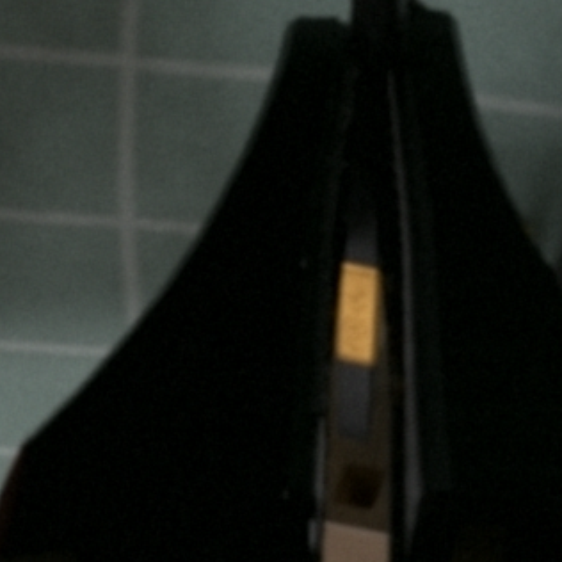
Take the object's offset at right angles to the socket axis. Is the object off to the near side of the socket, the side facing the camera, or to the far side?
far

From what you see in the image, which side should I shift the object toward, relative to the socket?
The left

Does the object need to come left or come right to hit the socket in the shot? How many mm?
Left, 1.2 mm

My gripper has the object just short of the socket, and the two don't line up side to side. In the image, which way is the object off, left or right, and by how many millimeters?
Right, 1.2 mm

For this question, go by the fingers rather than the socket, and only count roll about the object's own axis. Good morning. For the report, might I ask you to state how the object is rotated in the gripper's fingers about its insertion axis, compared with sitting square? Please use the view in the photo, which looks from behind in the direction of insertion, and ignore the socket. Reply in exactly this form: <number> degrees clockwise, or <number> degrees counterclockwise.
14 degrees clockwise

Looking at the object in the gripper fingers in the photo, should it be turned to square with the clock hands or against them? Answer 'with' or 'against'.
against

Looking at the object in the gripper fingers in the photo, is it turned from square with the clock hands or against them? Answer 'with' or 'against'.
with

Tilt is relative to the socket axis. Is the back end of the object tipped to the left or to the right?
right
